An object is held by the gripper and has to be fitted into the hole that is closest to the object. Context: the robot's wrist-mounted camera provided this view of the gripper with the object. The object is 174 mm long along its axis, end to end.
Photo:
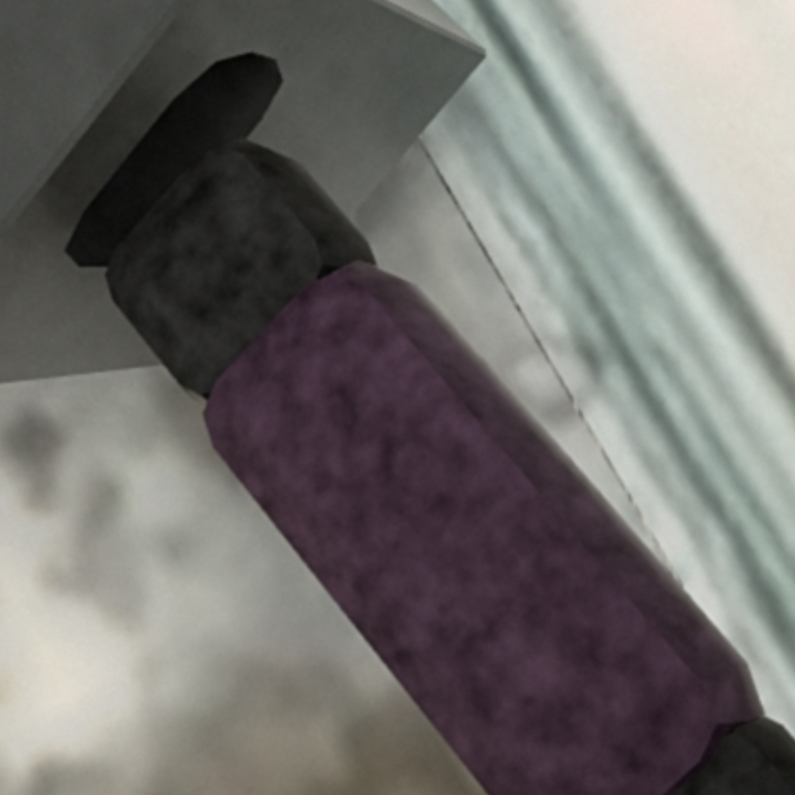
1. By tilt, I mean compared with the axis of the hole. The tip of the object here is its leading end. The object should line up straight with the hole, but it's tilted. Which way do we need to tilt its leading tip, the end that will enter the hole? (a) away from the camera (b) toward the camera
b
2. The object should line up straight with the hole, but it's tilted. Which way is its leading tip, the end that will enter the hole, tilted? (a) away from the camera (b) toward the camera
a
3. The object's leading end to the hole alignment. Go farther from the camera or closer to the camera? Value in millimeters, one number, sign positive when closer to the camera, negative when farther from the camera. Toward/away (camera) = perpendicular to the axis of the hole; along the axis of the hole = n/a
2.4
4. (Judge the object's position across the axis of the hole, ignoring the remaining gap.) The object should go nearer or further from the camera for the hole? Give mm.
Nearer, 2.4 mm.
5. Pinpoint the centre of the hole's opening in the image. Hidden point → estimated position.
[177, 163]
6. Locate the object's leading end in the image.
[183, 203]
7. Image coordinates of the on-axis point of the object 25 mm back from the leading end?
[370, 431]
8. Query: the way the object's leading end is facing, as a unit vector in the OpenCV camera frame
[-0.64, -0.73, 0.24]
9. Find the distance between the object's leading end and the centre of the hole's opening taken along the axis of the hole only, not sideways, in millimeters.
1.8
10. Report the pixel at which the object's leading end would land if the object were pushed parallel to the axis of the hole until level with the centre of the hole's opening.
[168, 188]
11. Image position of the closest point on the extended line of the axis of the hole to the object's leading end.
[193, 178]
